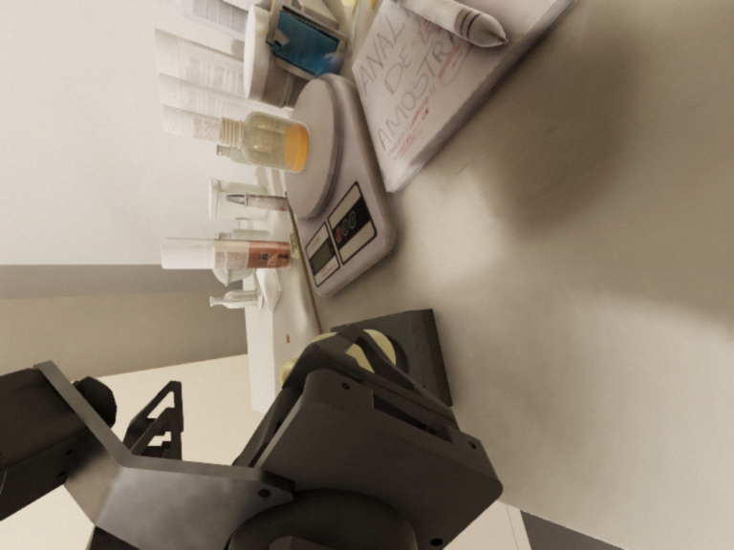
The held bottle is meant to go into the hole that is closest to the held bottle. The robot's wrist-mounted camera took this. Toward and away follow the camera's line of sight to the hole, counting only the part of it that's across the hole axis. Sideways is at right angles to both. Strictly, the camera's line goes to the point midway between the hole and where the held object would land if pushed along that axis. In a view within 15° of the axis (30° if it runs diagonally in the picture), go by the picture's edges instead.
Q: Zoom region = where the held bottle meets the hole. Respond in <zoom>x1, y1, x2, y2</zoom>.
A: <zoom>320, 260, 460, 400</zoom>
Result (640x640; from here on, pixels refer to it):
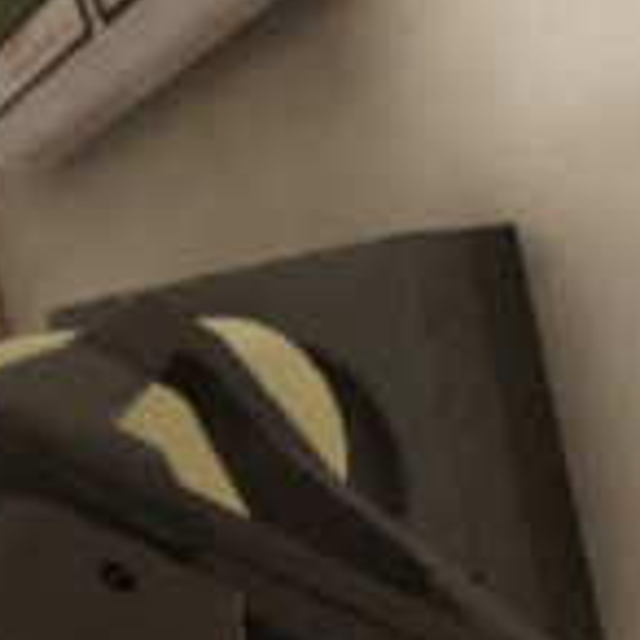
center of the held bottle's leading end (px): (238, 447)
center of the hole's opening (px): (277, 482)
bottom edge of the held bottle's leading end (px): (275, 578)
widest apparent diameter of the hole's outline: 296 px
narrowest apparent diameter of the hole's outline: 235 px
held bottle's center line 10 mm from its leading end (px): (201, 456)
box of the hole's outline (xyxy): [163, 338, 405, 630]
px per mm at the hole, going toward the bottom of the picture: 6.7
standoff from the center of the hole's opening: 5 mm
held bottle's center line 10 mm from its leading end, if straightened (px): (201, 458)
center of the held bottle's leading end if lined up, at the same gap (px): (259, 488)
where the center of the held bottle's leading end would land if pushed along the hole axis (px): (257, 442)
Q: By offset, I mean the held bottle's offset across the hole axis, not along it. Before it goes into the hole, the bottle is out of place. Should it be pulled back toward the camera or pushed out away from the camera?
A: Pulled back
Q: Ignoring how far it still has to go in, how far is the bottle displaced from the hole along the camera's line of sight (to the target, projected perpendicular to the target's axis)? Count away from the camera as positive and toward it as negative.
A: +2 mm
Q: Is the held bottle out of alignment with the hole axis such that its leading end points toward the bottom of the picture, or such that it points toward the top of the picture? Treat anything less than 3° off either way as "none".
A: none
